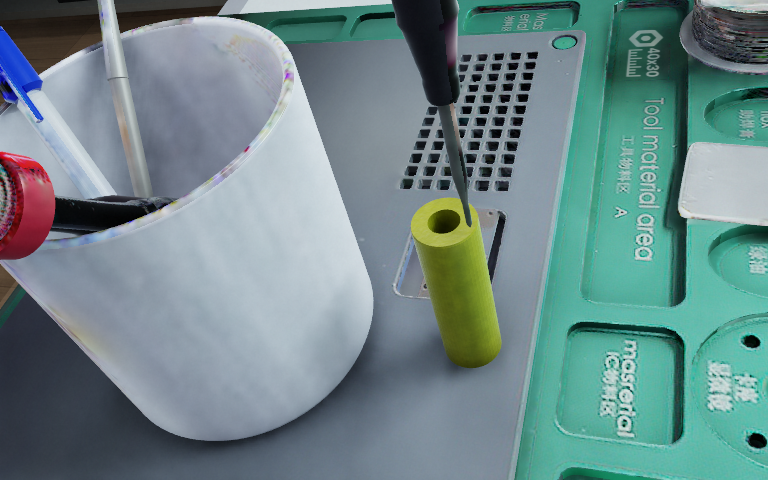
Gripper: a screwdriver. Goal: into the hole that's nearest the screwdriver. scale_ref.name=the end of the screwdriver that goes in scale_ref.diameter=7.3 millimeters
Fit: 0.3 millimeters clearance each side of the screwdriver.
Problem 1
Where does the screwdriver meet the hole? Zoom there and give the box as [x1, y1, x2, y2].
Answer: [400, 90, 570, 260]
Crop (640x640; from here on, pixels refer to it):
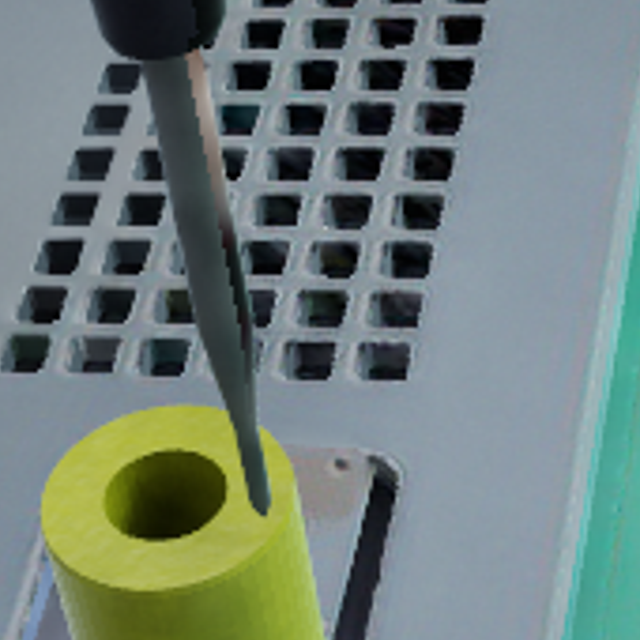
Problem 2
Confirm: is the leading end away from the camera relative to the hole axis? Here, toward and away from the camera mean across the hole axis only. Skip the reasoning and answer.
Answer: No
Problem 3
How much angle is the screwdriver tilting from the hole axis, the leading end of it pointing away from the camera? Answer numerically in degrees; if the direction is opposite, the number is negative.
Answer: -7
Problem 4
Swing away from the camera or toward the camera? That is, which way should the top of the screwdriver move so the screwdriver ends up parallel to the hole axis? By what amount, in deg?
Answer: 7° toward
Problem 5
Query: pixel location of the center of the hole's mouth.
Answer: (165, 494)
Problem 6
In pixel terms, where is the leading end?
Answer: (263, 515)
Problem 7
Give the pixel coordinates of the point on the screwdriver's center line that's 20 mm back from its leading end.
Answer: (210, 249)
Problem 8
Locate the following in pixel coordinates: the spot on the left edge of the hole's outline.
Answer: (103, 508)
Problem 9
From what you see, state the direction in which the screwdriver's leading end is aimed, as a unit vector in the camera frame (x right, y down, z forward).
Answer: [0.22, 0.75, 0.62]
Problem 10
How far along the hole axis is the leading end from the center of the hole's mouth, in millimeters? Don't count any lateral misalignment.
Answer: 0.9 mm
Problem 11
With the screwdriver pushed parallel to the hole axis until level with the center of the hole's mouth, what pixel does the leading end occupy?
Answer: (265, 525)
